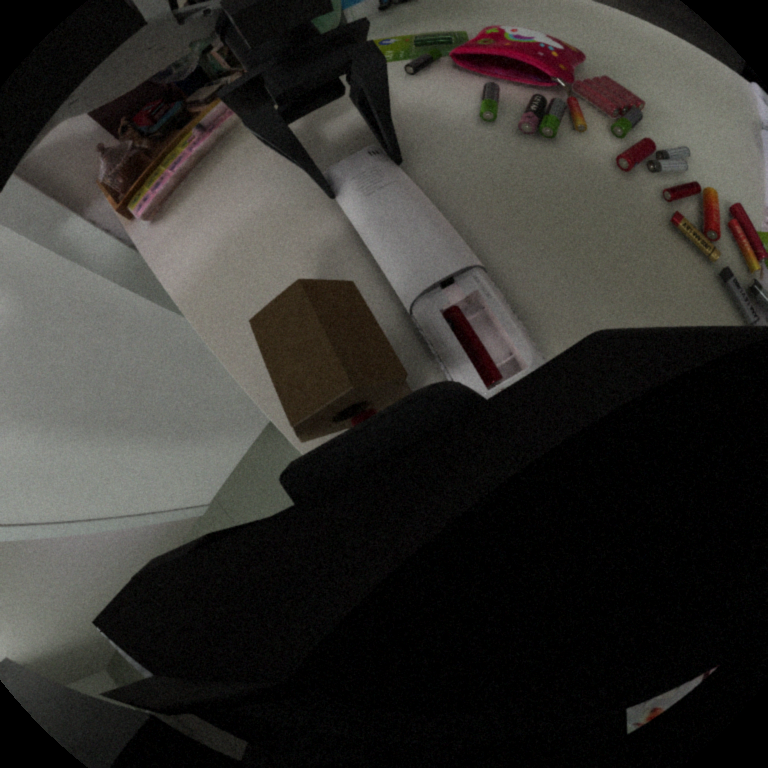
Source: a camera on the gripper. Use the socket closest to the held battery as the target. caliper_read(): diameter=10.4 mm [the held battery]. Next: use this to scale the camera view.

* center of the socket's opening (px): (351, 411)
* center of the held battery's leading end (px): (362, 414)
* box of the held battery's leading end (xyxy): [349, 406, 375, 422]
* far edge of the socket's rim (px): (353, 416)
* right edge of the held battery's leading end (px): (376, 408)
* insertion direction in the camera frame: [-0.46, -0.84, 0.27]
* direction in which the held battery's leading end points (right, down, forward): [-0.46, -0.82, 0.34]
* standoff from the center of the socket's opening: 3 mm
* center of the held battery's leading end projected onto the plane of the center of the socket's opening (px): (358, 406)
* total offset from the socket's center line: 4 mm
